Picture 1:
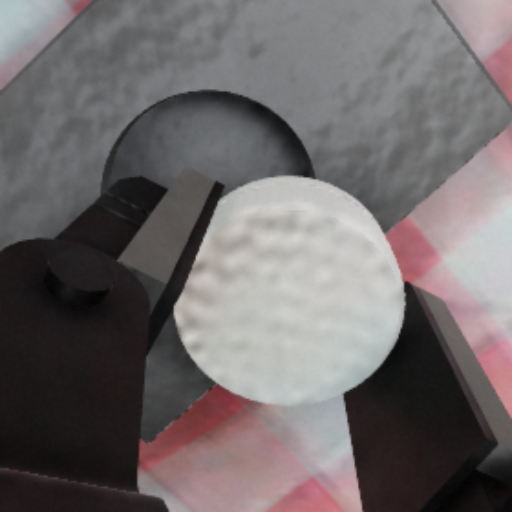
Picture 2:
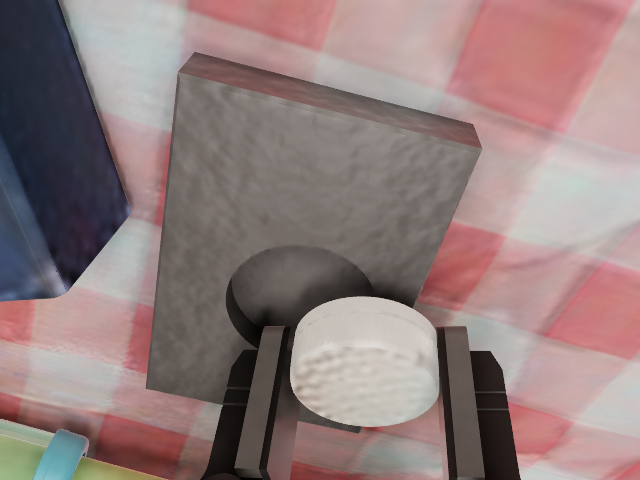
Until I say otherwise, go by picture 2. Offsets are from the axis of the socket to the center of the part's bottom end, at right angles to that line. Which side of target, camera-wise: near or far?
Far.

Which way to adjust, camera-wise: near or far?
Near.

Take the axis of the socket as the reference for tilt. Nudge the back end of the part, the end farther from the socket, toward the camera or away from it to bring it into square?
Toward the camera

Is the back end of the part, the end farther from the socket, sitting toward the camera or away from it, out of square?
Away from it

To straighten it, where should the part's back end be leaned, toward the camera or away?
It should be leaned toward the camera.

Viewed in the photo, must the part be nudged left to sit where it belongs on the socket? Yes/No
Yes

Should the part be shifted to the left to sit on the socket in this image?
Yes
